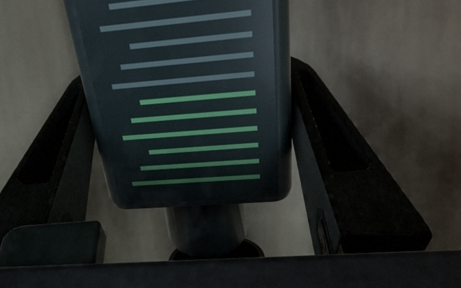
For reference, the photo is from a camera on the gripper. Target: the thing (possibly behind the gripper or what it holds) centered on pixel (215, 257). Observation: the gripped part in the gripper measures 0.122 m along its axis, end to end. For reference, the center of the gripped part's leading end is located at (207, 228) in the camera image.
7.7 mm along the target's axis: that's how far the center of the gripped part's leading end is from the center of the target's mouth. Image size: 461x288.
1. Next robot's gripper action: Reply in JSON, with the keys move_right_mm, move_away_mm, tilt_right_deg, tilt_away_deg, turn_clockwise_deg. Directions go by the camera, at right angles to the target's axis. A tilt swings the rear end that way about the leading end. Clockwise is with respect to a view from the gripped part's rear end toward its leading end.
{"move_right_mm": 1.9, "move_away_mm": -8.6, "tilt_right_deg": 1, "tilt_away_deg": 15, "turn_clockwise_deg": 0}
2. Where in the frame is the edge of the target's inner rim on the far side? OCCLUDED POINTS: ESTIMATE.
(213, 236)
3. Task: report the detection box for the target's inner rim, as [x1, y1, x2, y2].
[173, 236, 258, 282]
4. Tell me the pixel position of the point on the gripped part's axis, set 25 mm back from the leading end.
(200, 174)
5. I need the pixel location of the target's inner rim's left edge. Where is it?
(172, 261)
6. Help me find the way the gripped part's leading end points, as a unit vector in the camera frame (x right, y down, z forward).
[0.13, 0.90, 0.42]
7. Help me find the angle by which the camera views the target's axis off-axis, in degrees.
60
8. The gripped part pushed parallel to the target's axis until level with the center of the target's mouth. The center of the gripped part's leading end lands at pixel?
(209, 246)
